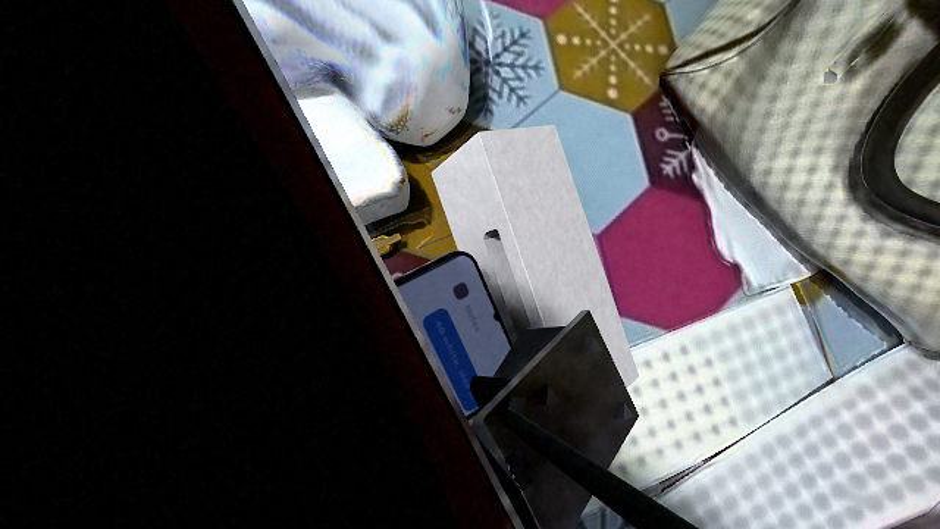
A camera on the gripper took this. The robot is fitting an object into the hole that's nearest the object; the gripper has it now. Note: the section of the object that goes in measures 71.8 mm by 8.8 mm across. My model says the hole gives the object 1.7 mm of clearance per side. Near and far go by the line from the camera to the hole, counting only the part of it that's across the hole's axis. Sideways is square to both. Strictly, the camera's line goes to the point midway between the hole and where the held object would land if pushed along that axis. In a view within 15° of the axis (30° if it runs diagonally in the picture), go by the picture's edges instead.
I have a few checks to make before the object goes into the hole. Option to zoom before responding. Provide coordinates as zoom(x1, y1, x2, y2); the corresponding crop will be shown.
zoom(370, 120, 630, 380)
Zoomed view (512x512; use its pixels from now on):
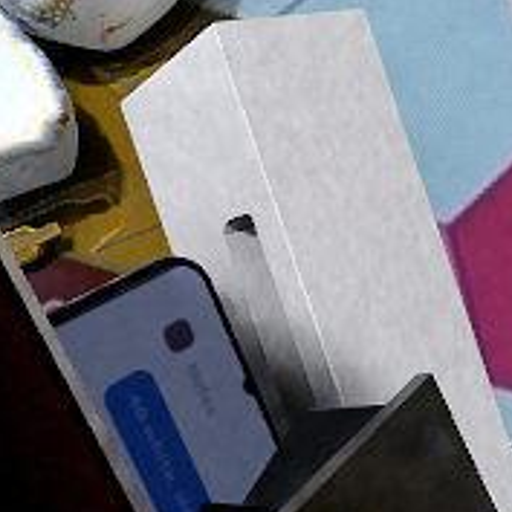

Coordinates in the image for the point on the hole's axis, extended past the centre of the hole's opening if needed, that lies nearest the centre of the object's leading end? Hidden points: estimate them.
(267, 377)

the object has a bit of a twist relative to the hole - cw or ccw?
cw

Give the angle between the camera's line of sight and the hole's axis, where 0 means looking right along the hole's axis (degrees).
52

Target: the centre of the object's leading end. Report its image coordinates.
(251, 379)

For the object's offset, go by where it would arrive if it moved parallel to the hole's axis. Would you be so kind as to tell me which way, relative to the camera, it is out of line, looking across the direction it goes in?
Away from the camera

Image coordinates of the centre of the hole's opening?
(286, 368)

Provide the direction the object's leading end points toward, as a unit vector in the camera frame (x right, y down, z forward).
[0.84, -0.43, 0.34]

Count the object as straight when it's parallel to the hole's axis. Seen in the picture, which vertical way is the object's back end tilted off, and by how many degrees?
Down, 3°

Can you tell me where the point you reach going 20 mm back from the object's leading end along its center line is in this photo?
(180, 421)

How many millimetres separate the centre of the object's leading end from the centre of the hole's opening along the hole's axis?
6.3 mm

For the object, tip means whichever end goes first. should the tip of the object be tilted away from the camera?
yes

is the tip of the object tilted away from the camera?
no

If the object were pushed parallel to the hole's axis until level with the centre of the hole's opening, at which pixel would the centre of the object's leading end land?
(269, 370)
